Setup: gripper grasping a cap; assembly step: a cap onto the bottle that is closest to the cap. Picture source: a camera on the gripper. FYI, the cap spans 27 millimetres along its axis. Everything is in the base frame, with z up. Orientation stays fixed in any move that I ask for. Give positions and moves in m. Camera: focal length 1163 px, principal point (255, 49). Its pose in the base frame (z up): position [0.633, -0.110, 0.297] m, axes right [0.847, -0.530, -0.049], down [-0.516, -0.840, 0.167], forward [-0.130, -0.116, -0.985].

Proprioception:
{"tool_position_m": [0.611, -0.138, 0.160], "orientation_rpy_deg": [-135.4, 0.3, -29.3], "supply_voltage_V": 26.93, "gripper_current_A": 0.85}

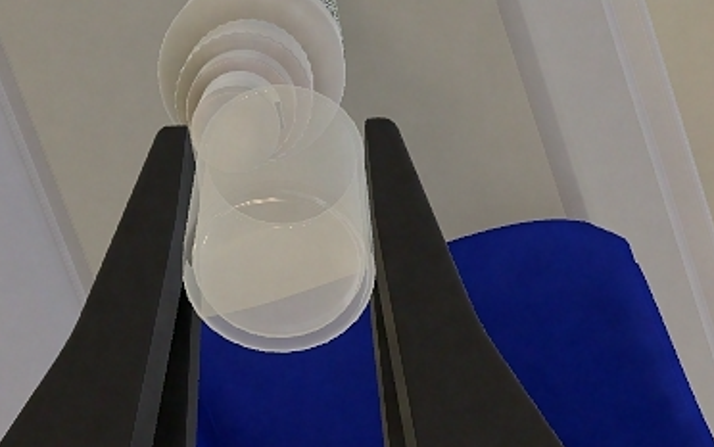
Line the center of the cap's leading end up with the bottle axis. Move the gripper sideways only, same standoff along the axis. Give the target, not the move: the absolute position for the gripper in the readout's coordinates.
[0.603, -0.136, 0.160]
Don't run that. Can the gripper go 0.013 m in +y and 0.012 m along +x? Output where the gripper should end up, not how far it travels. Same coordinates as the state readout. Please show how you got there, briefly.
Now at [0.611, -0.138, 0.160]
Move by [0.012, 0.013, 0.000]
x: 0.611 + 0.012 = 0.623
y: -0.138 + 0.013 = -0.125
z: 0.160 + 0.000 = 0.160
So: [0.623, -0.125, 0.160]
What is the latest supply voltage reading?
26.93 V
